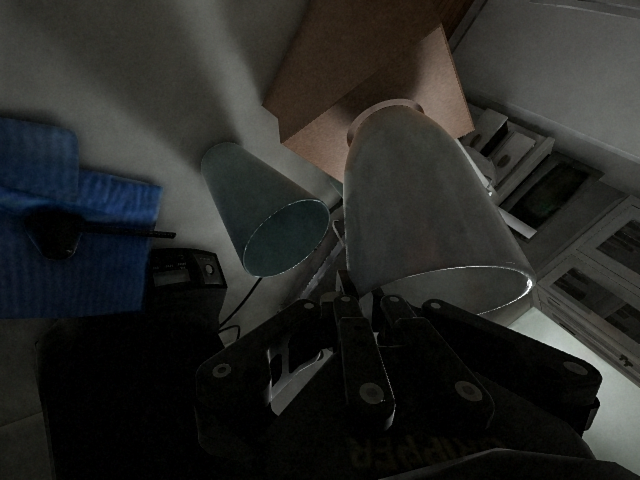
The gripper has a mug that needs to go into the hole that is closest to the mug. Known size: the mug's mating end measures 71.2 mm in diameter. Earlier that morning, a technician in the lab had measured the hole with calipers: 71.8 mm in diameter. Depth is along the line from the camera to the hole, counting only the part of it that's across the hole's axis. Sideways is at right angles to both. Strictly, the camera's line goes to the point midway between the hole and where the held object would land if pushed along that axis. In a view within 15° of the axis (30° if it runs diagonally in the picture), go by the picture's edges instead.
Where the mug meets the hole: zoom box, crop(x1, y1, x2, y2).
crop(260, 70, 600, 410)
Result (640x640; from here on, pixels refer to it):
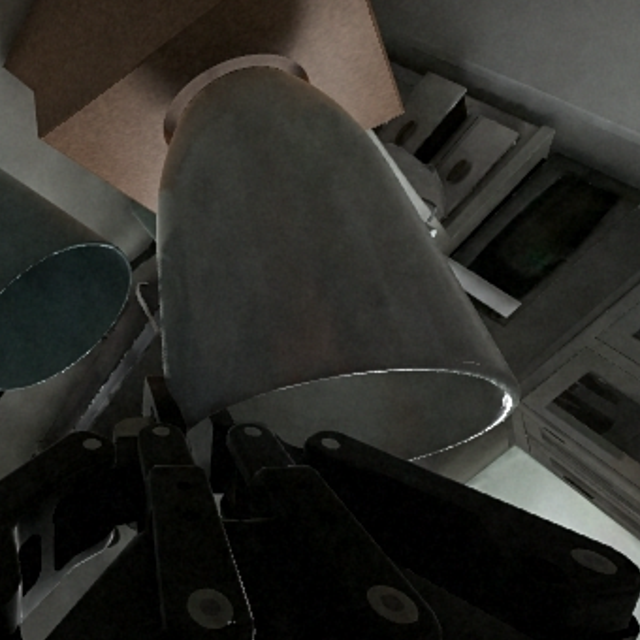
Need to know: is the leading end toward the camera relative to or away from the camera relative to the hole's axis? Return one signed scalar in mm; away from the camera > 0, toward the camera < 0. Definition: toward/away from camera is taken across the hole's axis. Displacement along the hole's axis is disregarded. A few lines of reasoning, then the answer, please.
Leading end at [241, 130], hole at [234, 116]
Gap along the axis ≈ 17.5 mm
Pushed straight in, it lands at [234, 100]
Its miss has a component of 15.1 px toward the camera
Scale that way ≈ 1.38 px/mm
Offset = 15.1 / 1.38 = 10.9 mm
Answer: -10.9
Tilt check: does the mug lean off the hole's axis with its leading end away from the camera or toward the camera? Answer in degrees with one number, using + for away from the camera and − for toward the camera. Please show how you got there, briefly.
If it were straight, the mug would be seen about 53° from end-on
It's seen about 40° from end-on
Its back end leans 53 - 40 = 13° toward the camera, so its leading end points away from the camera
Answer: 13
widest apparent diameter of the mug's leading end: 144 px
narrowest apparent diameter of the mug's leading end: 106 px
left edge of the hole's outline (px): [166, 143]
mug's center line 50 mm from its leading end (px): [264, 207]
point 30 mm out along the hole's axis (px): [248, 166]
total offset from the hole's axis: 11.0 mm
